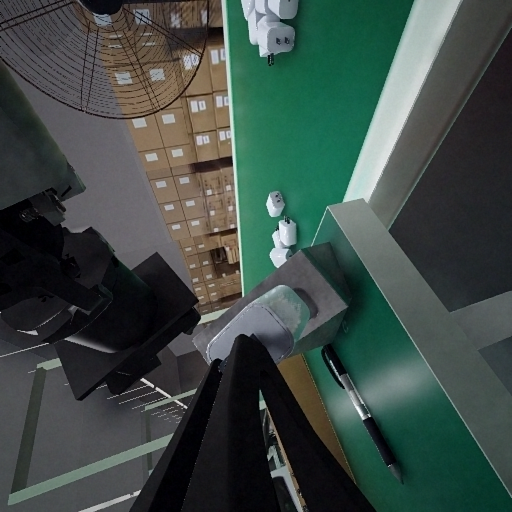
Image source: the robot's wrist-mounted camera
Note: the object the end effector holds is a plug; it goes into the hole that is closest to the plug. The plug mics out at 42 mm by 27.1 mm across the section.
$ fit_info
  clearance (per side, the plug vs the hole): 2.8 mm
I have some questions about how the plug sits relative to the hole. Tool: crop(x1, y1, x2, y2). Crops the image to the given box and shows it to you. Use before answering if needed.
crop(190, 160, 390, 360)
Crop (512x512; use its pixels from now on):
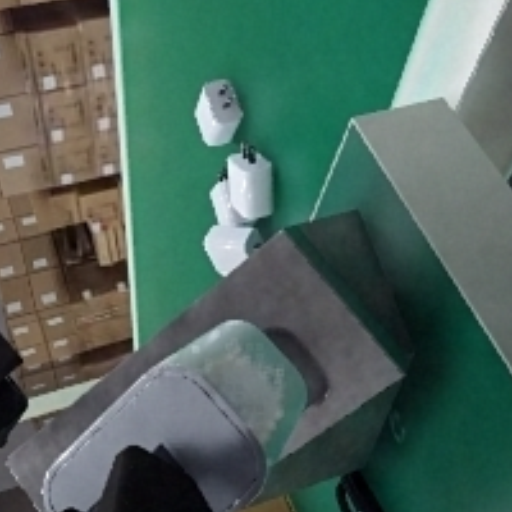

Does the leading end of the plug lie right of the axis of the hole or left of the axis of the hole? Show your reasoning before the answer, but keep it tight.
Leading end at [216, 406], hole at [258, 390]
Gap along the axis ≈ 81.2 mm
Pushed straight in, it lands at [279, 335]
Its miss has a component of 19.9 px right
Scale that way ≈ 2.79 px/mm
Offset = 19.9 / 2.79 = 7.1 mm
Answer: right

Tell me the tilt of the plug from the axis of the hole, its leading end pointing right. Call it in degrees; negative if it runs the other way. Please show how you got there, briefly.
Leading end at [216, 406]
30 mm back along its center line: [171, 454]
If it were straight, that would be at [174, 455]
The difference has a component of 2.2 px left
At about 5.0 px/mm, that's 2.2 / 5.0 = 0.4 mm
Its tail end leans asin(0.4 / 30) = 1° that way, so its leading end points right
Answer: 1

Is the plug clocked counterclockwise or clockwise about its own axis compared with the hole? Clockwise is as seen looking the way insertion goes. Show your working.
Across its leading end, its midline runs from [178, 362] to [256, 452]
Matched to the hole, that would run from [181, 360] to [253, 454]
So it's rolled about 5° counterclockwise
Answer: counterclockwise

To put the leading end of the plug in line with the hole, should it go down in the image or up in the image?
down

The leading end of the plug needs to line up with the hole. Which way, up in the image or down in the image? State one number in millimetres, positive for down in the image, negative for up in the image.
20.8

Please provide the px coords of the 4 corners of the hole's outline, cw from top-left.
[183, 390], [280, 315], [341, 390], [237, 463]

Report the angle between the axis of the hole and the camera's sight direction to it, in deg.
21

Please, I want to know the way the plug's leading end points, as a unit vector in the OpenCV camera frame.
[0.36, -0.07, 0.93]

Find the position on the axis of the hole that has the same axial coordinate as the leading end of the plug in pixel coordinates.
[187, 487]
